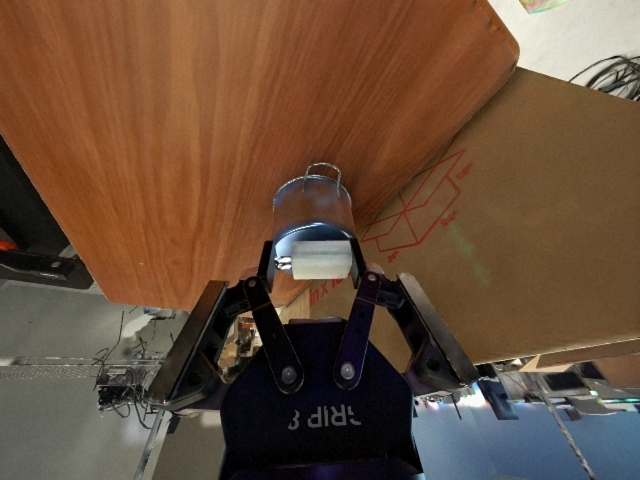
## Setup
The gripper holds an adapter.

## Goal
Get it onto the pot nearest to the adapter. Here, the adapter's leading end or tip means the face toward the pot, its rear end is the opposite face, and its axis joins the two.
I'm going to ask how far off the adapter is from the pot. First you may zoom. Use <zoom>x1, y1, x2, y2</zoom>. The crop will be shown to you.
<zoom>270, 110, 460, 300</zoom>
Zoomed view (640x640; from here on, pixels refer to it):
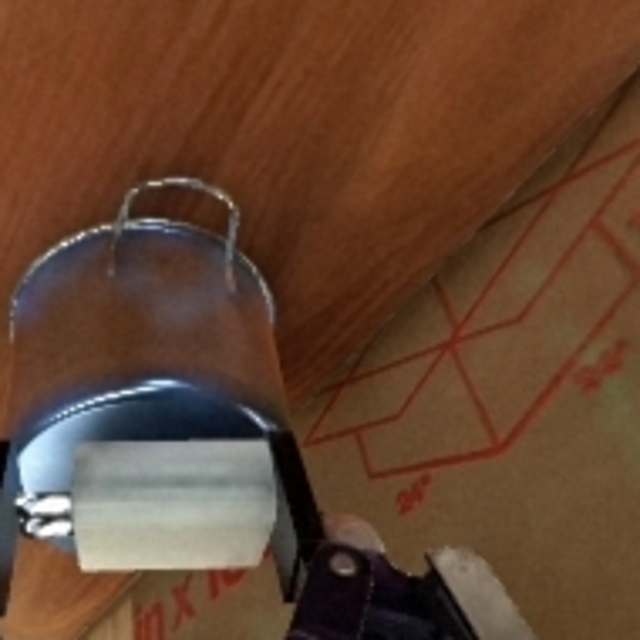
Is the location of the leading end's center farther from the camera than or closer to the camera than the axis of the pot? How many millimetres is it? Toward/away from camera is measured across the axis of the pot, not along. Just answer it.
closer, 18.7 mm
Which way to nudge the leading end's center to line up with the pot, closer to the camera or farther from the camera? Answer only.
farther
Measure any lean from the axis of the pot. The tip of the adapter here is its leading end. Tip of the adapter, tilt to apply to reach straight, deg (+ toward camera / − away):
-6°
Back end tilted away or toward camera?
away
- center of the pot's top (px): [152, 493]
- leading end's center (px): [168, 468]
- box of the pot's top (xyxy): [3, 392, 294, 565]
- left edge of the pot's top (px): [5, 502]
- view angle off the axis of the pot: 55°
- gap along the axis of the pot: 5.5 mm
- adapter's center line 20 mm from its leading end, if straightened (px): [173, 532]
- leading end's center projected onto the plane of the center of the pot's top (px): [167, 452]
